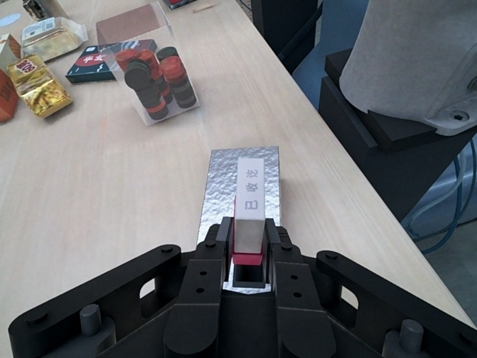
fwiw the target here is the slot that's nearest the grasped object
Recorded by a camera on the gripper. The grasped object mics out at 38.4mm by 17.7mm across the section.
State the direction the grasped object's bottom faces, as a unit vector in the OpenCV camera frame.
[0.00, 0.54, 0.84]
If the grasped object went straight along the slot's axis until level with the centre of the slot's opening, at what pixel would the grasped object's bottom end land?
[251, 246]
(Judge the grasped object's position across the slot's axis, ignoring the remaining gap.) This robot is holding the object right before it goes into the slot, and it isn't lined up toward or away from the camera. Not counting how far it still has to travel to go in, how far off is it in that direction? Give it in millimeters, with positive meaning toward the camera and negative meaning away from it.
-4.4 mm
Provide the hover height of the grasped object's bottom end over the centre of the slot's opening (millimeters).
21.7
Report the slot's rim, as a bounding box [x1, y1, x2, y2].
[235, 227, 263, 282]
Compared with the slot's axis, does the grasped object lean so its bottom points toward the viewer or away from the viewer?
away
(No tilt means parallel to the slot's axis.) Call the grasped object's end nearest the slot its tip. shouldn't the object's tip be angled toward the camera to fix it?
yes
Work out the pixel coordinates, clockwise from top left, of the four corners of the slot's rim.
[239, 227], [263, 227], [262, 282], [235, 281]
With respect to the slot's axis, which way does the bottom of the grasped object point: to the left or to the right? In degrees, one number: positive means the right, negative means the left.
-8
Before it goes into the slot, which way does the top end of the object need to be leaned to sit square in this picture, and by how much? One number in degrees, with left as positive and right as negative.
8°
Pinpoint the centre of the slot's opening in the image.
[250, 253]
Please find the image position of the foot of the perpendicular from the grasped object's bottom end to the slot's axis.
[245, 242]
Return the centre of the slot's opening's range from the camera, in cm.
19.6 cm
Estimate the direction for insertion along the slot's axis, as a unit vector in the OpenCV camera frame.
[0.17, 0.55, 0.82]
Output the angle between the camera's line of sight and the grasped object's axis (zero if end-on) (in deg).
20
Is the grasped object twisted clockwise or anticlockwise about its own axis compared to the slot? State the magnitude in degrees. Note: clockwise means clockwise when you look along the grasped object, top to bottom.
2 degrees anticlockwise
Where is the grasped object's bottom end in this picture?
[247, 235]
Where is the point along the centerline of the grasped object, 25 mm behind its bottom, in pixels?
[248, 220]
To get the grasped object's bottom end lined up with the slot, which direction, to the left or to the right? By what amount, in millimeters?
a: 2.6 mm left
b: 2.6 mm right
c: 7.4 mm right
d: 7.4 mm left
a
